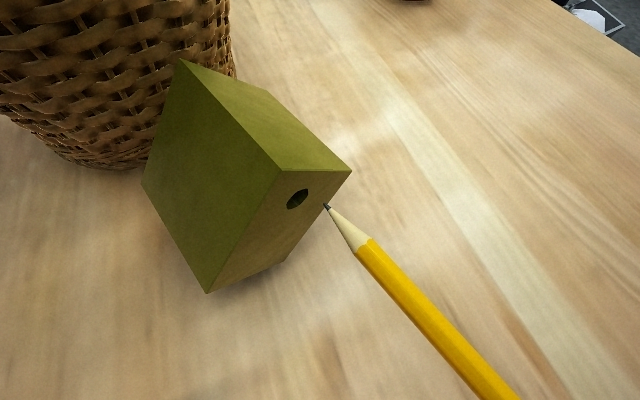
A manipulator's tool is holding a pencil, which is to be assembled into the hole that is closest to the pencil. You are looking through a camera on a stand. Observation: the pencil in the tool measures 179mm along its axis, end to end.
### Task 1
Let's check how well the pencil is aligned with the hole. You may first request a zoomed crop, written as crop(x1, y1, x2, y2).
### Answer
crop(260, 170, 380, 290)
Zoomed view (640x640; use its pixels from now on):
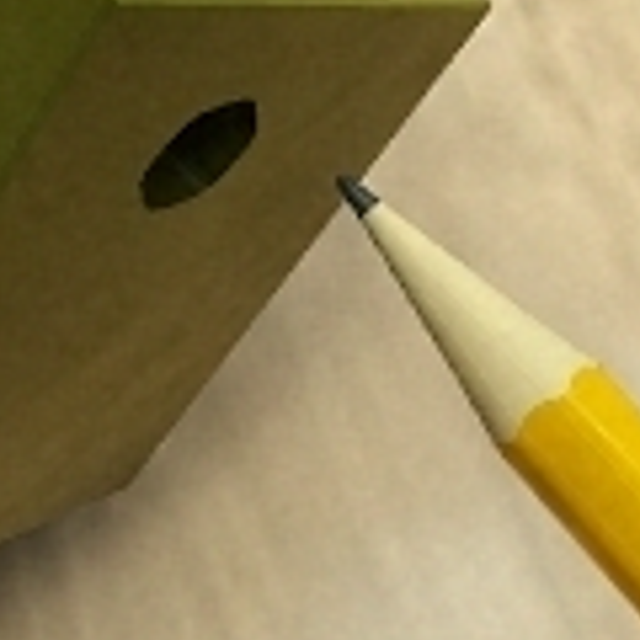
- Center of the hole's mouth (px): x=200, y=155
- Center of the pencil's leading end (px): x=338, y=174
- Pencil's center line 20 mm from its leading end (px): x=569, y=432
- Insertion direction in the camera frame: [-0.64, -0.68, 0.35]
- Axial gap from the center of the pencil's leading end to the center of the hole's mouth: 6.2 mm
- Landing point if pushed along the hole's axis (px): x=273, y=105
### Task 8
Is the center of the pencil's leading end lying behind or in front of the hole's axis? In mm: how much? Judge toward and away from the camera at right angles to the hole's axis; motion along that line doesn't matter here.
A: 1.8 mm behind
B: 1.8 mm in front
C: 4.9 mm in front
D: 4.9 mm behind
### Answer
A
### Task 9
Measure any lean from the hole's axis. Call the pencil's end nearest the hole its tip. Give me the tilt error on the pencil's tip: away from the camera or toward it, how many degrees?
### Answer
Toward the camera, 4°
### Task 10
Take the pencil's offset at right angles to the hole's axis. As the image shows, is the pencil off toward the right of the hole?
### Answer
Yes
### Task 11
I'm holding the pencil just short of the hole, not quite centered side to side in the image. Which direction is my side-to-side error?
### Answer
Rightward.
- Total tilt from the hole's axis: 4°
